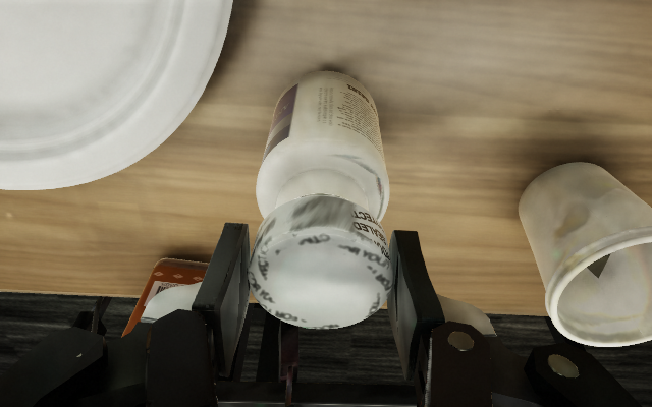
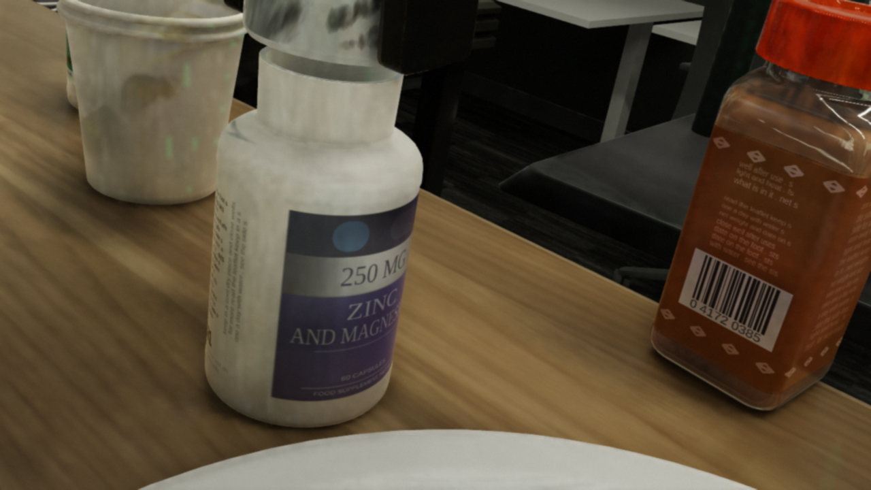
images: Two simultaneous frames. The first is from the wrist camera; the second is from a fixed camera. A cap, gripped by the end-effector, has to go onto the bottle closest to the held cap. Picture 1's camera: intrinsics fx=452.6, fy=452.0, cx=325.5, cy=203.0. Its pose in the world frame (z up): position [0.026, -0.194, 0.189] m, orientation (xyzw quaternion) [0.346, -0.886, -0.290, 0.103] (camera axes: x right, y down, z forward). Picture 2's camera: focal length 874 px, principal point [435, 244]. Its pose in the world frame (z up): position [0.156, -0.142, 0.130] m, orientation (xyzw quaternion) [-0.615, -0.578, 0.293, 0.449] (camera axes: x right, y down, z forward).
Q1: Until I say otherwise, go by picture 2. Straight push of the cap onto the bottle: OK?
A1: Yes. It's lined up and straight, so slide it straight on.
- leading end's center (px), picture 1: [321, 244]
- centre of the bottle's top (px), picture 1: [321, 235]
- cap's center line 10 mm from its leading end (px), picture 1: [320, 268]
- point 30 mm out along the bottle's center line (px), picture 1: [317, 311]
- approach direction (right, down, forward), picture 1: [0.02, -0.59, 0.81]
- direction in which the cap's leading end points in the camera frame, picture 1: [0.02, -0.59, 0.80]
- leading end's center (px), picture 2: [334, 42]
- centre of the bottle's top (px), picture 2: [332, 61]
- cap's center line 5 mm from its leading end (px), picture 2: [337, 18]
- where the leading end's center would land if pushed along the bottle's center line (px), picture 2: [332, 61]
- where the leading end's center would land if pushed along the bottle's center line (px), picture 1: [321, 236]

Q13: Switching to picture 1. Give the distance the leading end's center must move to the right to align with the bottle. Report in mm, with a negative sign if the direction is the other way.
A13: 0

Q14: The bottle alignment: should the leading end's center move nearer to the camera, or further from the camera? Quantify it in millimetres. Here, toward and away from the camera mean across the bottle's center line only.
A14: 0 mm
